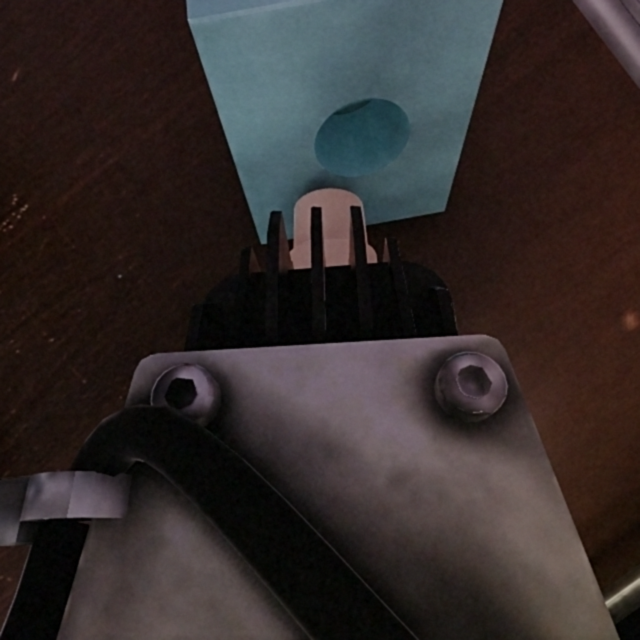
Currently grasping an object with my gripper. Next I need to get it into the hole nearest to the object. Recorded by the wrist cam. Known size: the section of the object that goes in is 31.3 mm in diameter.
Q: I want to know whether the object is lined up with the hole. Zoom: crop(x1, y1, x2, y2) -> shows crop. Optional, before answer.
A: crop(180, 20, 480, 320)
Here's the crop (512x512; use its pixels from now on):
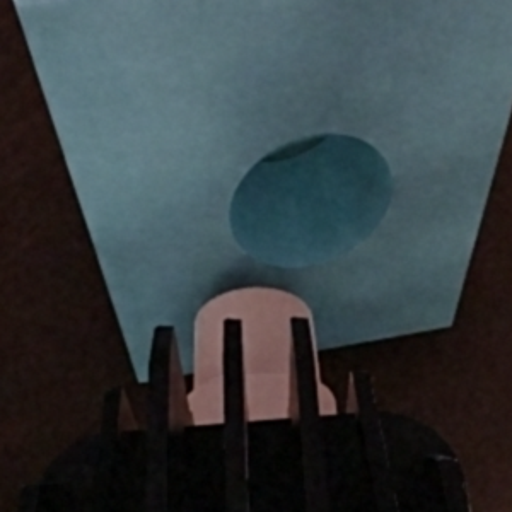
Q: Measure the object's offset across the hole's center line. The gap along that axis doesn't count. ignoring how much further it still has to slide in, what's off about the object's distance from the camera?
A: it's too far
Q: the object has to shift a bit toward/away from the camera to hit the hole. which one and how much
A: toward, 16.5 mm
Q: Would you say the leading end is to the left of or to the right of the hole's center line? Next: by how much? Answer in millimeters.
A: 16.6 mm left
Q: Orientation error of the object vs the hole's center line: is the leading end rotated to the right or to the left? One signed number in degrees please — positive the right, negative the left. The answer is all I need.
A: +9
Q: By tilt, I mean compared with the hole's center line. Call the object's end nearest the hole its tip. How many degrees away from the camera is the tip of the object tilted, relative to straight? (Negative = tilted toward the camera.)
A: -6°
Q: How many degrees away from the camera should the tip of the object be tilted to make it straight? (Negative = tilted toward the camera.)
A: 6°
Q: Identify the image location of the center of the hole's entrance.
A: (310, 207)
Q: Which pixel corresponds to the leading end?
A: (253, 319)
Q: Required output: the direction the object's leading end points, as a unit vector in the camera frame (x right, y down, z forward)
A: [-0.04, -0.95, 0.31]
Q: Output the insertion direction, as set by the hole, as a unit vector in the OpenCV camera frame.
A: [-0.17, -0.89, 0.43]
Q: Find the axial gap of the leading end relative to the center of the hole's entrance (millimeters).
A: 8.9
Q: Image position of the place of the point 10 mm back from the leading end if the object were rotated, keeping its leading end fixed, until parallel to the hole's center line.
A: (261, 357)
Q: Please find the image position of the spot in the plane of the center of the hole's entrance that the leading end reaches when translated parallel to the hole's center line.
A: (246, 286)
